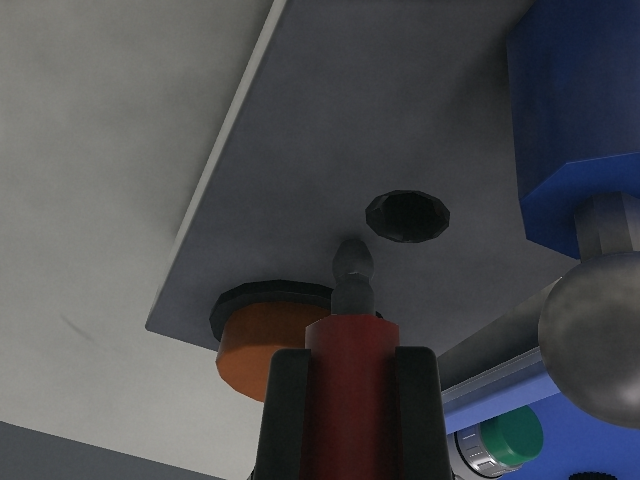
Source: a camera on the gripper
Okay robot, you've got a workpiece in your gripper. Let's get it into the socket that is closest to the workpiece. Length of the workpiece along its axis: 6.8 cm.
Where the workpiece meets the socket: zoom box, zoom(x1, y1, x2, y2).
zoom(220, 150, 460, 390)
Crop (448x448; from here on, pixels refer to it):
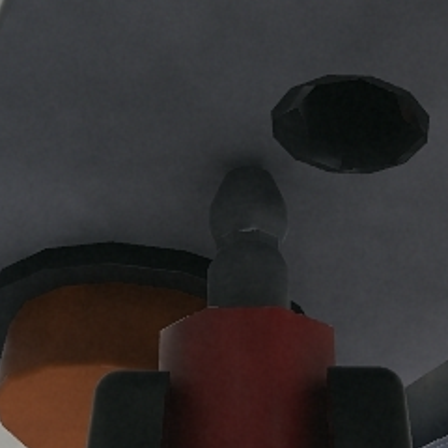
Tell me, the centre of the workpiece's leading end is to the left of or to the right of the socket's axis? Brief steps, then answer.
Leading end at (248, 176), socket at (349, 126)
Gap along the axis ≈ 1.1 mm
Pushed straight in, it lands at (249, 168)
Its miss has a component of 95.6 px left
Scale that way ≈ 10.03 px/mm
Offset = 95.6 / 10.03 = 9.5 mm
=> left
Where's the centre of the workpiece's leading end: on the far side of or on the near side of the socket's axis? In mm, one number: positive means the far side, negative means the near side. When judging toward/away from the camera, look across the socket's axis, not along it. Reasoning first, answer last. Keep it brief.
Leading end at (248, 176), socket at (349, 126)
Gap along the axis ≈ 1.1 mm
Pushed straight in, it lands at (249, 168)
Its miss has a component of 50.6 px to the far side
Scale that way ≈ 6.12 px/mm
Offset = 50.6 / 6.12 = 8.3 mm
=> 8.3
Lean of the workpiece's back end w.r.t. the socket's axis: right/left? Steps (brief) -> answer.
Leading end at (248, 176)
20 mm back along its center line: (248, 360)
If it were straight, that would be at (226, 350)
The difference has a component of 22.7 px right
At about 10.76 px/mm, that's 22.7 / 10.76 = 2.1 mm
Its back end leans asin(2.1 / 20) = 6° that way, so its leading end points left
=> right
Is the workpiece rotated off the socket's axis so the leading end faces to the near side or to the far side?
near side
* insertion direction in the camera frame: [0.13, -0.80, 0.59]
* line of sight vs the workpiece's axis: 59°
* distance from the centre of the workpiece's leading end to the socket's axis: 12.6 mm
